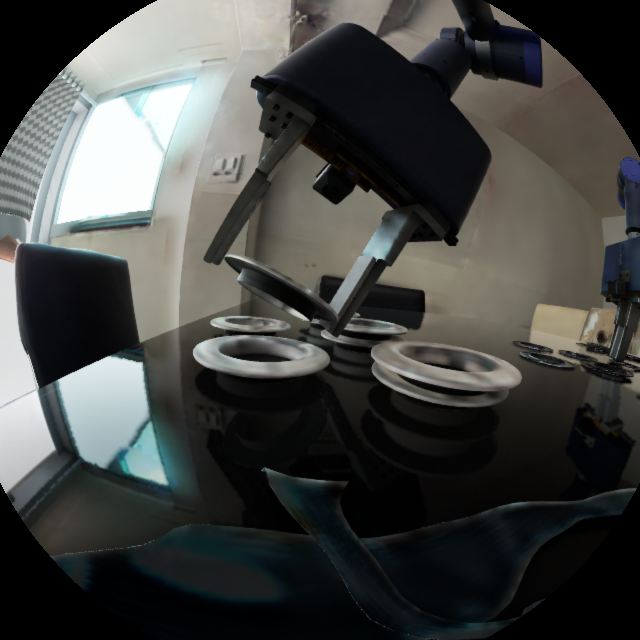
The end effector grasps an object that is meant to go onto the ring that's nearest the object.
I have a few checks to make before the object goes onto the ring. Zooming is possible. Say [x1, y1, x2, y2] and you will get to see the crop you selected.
[170, 230, 400, 460]
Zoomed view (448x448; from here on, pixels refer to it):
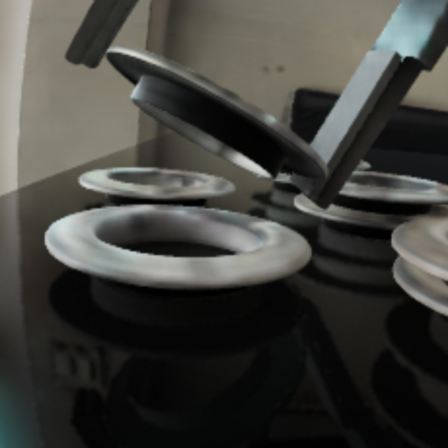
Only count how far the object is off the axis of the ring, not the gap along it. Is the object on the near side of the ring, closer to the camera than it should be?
No
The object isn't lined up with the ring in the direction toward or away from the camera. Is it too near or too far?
Too far
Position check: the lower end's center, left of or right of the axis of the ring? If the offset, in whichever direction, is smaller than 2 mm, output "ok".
Right
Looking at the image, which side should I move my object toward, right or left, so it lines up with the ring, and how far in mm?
Left, 4 mm
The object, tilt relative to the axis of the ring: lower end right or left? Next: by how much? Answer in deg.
Left, 25°
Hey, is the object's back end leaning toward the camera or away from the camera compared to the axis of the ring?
Away
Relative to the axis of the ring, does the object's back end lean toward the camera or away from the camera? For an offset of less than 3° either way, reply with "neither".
Away
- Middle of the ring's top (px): (178, 228)
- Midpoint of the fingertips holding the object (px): (200, 130)
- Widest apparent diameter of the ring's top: 257 px
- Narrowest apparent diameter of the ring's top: 68 px
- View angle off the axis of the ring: 76°
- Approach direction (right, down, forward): [-0.09, 0.99, 0.12]
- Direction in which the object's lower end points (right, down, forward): [-0.47, 0.88, -0.11]
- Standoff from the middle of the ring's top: 22 mm
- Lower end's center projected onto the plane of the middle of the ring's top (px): (196, 221)
